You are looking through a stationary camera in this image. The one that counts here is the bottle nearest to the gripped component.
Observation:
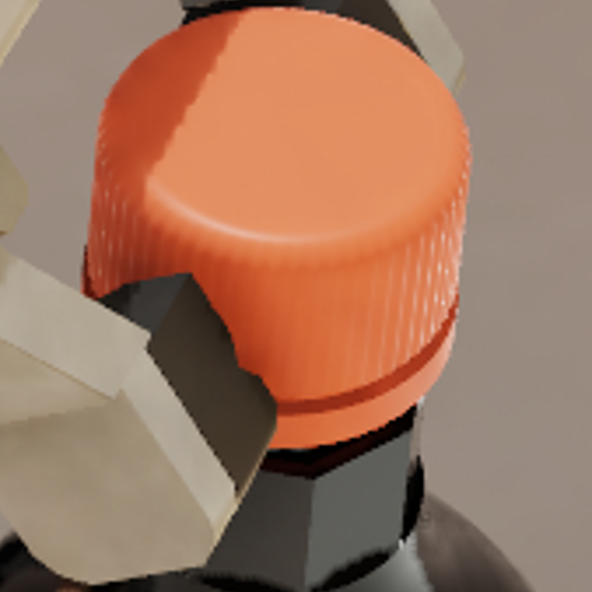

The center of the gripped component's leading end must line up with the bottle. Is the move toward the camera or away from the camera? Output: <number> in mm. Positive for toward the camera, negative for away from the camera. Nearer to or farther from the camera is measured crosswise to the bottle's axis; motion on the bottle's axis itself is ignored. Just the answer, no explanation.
+3
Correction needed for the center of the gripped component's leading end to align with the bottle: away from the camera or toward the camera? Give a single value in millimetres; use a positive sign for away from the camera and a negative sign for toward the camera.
-3
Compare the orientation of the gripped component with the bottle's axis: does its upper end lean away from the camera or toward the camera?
away
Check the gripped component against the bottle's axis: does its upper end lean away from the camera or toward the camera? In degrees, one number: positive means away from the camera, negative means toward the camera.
+3
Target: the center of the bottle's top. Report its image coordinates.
(279, 361)
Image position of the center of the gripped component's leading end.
(267, 314)
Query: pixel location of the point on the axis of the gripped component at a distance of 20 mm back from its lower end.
(285, 137)
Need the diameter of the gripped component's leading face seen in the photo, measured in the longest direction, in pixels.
374 px
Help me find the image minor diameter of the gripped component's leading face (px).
267 px
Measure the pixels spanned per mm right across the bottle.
12.4
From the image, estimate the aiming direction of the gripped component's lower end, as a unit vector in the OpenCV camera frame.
[-0.06, 0.69, 0.72]
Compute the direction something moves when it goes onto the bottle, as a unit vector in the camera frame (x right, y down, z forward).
[-0.03, 0.66, 0.75]
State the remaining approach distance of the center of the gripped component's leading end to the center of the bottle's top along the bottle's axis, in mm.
2 mm
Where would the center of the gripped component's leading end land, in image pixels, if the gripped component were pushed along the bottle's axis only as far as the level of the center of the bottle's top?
(266, 332)
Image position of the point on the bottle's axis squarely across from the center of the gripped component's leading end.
(280, 343)
